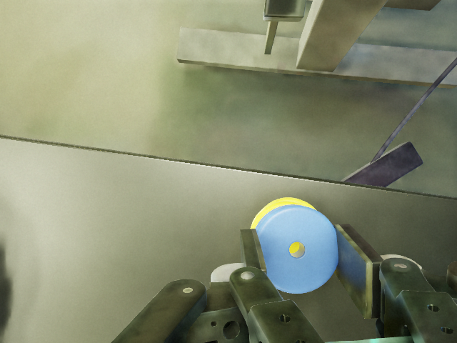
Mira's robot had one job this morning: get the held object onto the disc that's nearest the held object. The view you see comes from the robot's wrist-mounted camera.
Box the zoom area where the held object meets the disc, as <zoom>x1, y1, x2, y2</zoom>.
<zoom>220, 160, 370, 310</zoom>
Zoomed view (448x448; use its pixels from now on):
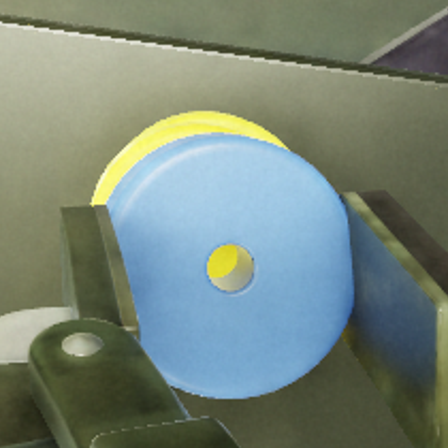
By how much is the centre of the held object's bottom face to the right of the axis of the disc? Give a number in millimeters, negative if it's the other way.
0.4
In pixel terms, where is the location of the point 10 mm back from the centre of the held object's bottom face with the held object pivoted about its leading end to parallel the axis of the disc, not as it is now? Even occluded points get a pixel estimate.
(223,268)
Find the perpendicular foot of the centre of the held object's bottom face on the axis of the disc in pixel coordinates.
(213,256)
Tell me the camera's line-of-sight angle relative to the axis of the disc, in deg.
10°
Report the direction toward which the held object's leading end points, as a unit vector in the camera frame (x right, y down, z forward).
[-0.04, 0.03, 1.00]
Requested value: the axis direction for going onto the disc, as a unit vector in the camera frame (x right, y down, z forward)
[0.05, 0.02, 1.00]
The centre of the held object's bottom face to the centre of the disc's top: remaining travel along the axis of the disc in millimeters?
Can't tell exactly from nearly end-on: about 10 to 30 mm. A look from the side would help.
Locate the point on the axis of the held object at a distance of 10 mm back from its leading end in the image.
(230,267)
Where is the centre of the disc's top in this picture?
(200,236)
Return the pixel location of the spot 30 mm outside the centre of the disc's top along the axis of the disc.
(221,269)
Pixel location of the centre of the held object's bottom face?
(215,255)
